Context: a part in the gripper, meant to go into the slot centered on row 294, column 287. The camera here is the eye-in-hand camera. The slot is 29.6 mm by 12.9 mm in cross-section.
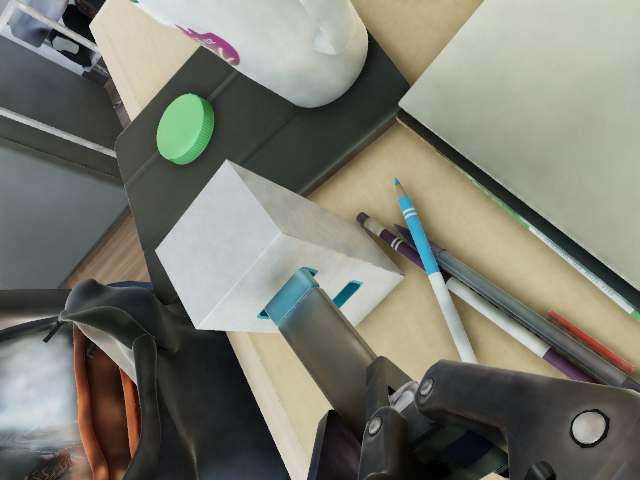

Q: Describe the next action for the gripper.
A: Move the part 17.1 mm away from the viewer. Then push it straight in.

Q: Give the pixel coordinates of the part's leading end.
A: (284, 288)

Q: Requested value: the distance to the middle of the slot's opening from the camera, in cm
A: 20.4 cm

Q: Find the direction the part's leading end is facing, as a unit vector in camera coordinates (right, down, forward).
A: [-0.57, -0.65, 0.50]

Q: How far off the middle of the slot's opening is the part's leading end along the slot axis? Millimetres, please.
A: 6.1 mm

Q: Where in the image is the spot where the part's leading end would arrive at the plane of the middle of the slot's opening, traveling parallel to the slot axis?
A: (277, 277)

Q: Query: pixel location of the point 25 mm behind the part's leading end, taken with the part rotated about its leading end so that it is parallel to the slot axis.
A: (317, 335)
